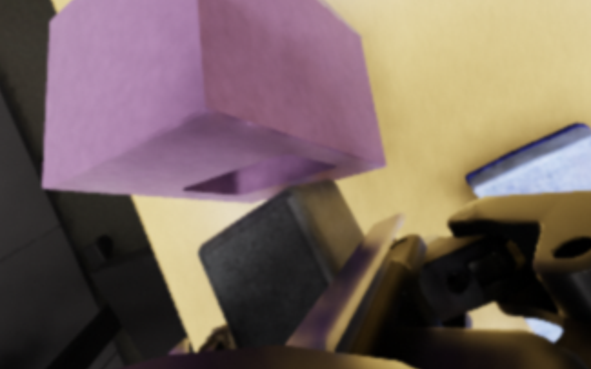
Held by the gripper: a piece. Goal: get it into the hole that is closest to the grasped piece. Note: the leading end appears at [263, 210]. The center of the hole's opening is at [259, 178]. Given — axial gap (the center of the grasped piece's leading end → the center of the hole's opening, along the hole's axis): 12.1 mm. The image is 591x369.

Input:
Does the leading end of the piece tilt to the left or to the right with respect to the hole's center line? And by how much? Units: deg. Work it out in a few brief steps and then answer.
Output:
Leading end at [263, 210]
30 mm back along its center line: [301, 287]
If it were straight, that would be at [273, 296]
The difference has a component of 28.7 px to the right
At about 2.91 px/mm, that's 28.7 / 2.91 = 9.9 mm
Its tail end leans asin(9.9 / 30) = 19° that way, so its leading end points to the left
Answer: 19° left
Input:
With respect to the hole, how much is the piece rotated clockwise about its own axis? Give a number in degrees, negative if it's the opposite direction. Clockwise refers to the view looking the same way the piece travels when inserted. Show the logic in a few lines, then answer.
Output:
Across its leading end, its midline runs from [222, 236] to [312, 178]
Matched to the hole, that would run from [222, 236] to [312, 178]
So it's rolled about 0°
Answer: 0
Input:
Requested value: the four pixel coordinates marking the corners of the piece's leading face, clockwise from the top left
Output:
[193, 246], [288, 183], [332, 175], [246, 229]
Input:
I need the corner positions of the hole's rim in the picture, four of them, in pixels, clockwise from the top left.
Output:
[177, 190], [286, 152], [340, 166], [240, 195]
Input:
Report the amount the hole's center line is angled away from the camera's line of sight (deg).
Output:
77
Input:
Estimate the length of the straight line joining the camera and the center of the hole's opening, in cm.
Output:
14.5 cm
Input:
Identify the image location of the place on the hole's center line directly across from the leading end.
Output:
[262, 210]
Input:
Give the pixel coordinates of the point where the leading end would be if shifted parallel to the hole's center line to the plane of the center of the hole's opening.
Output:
[260, 177]
